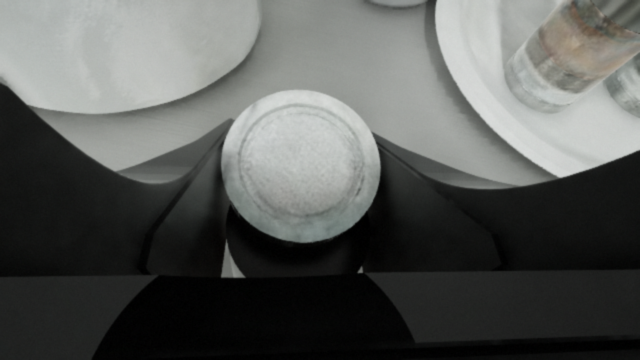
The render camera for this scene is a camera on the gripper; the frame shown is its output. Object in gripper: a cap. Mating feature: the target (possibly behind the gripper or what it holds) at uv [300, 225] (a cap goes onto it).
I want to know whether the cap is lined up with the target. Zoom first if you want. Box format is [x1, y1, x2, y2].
[120, 20, 460, 360]
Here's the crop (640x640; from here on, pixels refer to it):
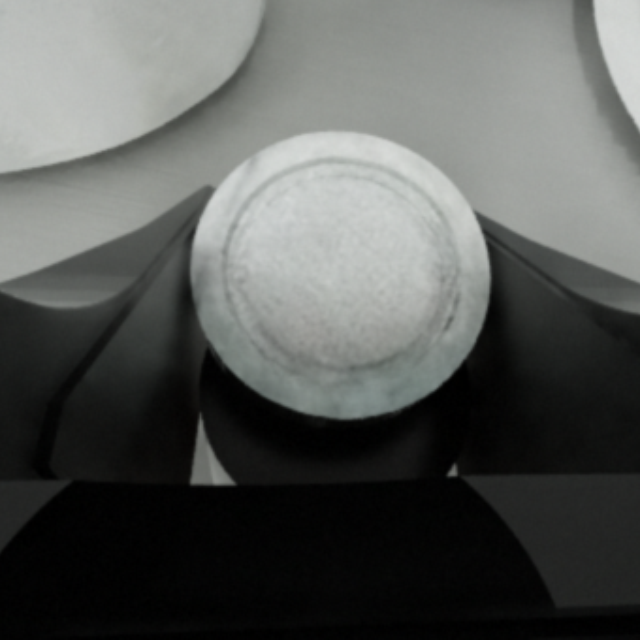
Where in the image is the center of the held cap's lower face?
[336, 292]
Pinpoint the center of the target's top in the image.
[339, 386]
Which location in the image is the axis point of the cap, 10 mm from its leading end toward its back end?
[342, 273]
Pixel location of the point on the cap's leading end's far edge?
[374, 176]
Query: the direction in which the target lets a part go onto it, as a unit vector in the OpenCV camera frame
[-0.17, 0.41, 0.90]
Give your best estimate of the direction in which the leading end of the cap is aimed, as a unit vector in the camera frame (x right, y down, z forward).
[-0.14, 0.25, 0.96]
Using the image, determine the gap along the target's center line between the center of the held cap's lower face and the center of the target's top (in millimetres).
4
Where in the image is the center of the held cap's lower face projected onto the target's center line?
[342, 378]
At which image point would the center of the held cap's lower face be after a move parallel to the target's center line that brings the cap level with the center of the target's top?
[333, 302]
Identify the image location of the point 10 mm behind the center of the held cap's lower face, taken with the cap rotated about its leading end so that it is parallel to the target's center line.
[344, 262]
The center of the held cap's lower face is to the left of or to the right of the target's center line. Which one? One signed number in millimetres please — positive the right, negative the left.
-5
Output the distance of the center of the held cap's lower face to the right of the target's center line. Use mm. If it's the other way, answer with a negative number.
-5
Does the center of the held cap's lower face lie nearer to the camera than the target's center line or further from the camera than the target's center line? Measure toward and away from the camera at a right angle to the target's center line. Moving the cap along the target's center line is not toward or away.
Further
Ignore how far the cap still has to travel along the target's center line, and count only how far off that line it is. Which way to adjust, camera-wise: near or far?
Near.
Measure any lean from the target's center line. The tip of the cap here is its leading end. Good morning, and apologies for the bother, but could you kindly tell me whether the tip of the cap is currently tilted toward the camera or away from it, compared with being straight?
Away
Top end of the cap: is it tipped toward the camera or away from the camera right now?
toward
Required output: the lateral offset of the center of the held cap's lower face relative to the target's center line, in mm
14
